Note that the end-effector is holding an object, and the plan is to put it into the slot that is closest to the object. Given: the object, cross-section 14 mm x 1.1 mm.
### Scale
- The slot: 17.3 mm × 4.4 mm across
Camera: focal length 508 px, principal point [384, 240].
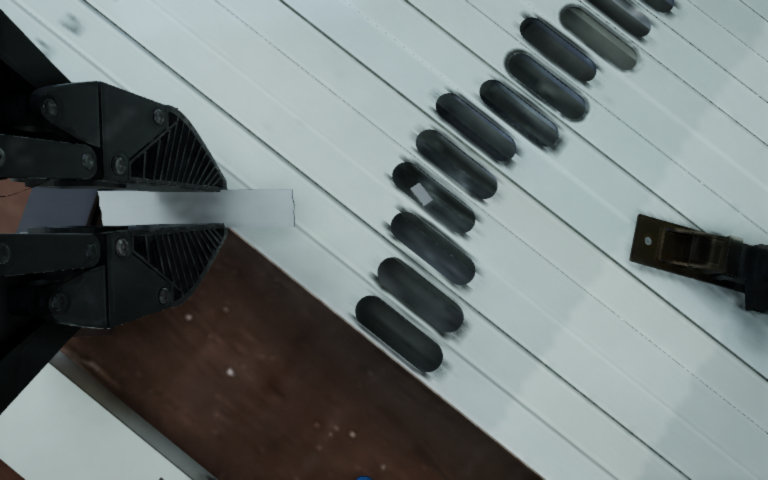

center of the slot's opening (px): [99, 205]
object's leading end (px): [100, 208]
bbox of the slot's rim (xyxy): [90, 183, 108, 226]
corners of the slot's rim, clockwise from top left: [103, 183], [108, 186], [95, 226], [90, 224]
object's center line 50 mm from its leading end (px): [226, 208]
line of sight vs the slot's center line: 64°
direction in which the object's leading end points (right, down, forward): [-0.99, 0.00, 0.10]
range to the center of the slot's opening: 23.3 cm
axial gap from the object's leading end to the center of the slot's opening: 5.2 mm
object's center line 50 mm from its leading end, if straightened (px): [230, 238]
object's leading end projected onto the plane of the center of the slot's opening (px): [86, 205]

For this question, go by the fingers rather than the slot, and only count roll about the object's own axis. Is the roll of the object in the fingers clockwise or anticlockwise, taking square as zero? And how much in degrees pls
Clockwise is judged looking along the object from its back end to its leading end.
anticlockwise, 11°

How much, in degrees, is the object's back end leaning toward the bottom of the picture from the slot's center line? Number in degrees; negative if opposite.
-12

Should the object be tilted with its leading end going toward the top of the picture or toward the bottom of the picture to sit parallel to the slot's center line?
up

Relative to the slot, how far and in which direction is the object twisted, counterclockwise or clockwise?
It's twisted 25° counterclockwise.

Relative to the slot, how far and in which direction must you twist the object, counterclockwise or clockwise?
Twist it 25° clockwise.

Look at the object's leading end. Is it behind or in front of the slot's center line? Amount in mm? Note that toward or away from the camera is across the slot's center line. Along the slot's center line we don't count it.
in front, 9.1 mm

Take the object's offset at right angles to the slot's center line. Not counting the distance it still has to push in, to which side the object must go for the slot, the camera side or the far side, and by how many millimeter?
To the far side, 9.1 mm.

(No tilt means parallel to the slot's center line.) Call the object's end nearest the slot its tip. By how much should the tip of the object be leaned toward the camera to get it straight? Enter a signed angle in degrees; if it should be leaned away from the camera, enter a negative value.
10°
